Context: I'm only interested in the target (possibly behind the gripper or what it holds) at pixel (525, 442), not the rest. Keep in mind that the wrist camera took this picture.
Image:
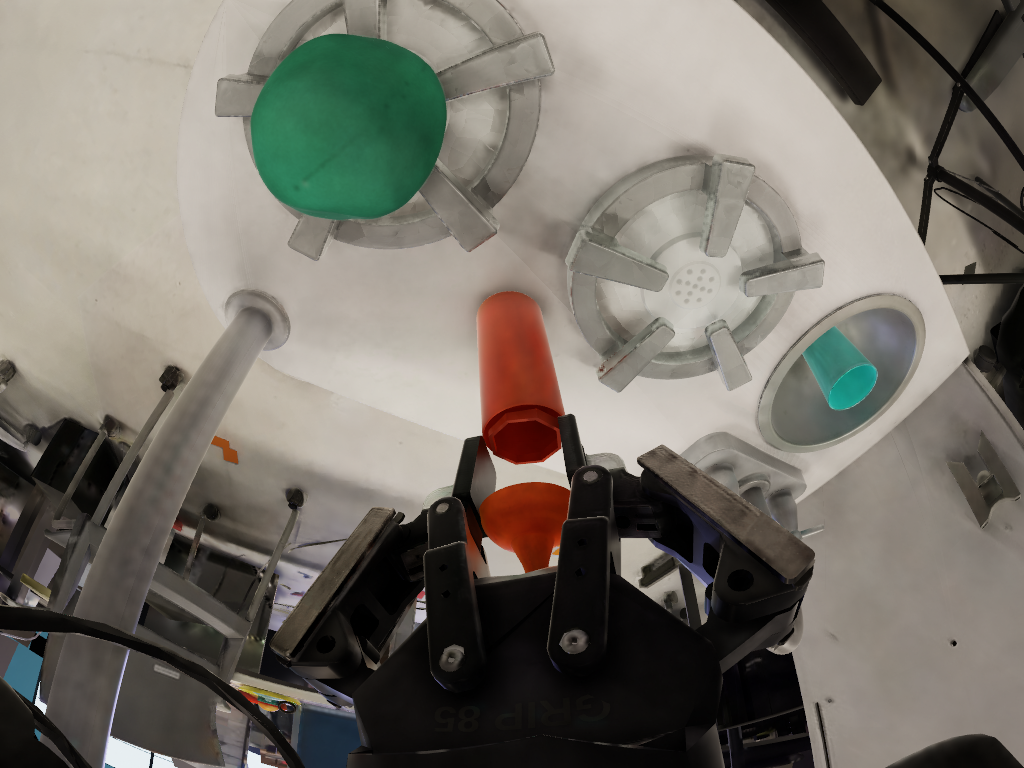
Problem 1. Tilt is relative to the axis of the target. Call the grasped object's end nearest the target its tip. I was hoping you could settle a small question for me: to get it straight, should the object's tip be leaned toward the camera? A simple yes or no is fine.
Yes

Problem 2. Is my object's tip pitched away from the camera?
Yes.
